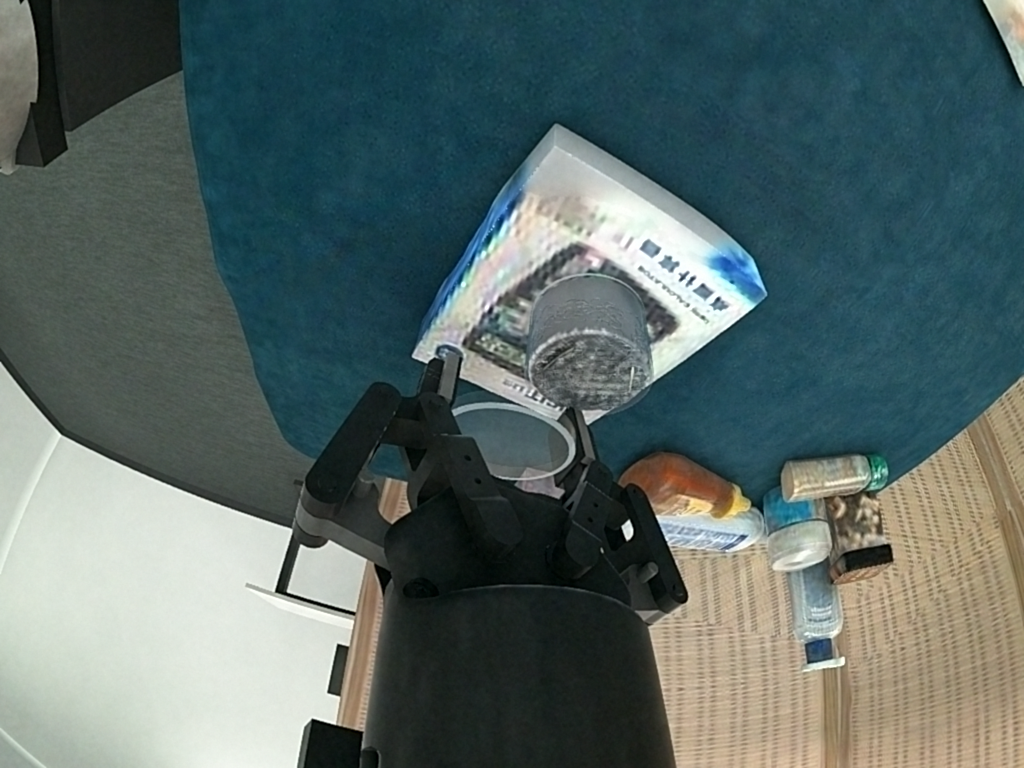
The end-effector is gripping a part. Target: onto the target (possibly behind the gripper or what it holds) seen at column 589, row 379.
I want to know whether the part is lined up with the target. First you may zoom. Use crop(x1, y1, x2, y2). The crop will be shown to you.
crop(330, 200, 730, 600)
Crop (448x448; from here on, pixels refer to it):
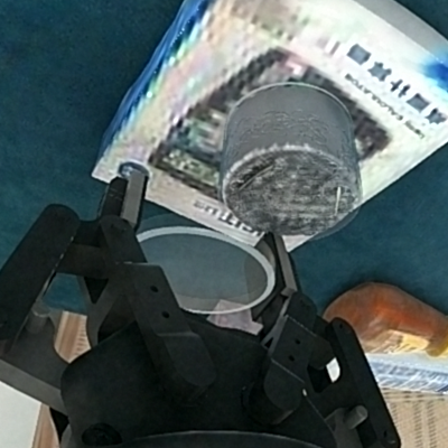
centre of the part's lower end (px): (198, 261)
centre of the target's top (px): (290, 201)
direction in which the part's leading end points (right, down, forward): [0.14, -0.76, 0.63]
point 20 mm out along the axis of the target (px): (290, 242)
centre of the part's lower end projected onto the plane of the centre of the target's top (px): (204, 214)
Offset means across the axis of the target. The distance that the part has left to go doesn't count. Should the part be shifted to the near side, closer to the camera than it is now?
Yes
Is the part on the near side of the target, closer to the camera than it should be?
No
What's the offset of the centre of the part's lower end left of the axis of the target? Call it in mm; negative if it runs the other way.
34.1
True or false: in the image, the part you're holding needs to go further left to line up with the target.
False
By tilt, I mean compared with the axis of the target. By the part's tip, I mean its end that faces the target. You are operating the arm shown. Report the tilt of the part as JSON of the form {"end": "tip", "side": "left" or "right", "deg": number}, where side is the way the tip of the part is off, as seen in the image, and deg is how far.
{"end": "tip", "side": "right", "deg": 2}
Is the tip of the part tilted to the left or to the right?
The tip is tilted to the right.
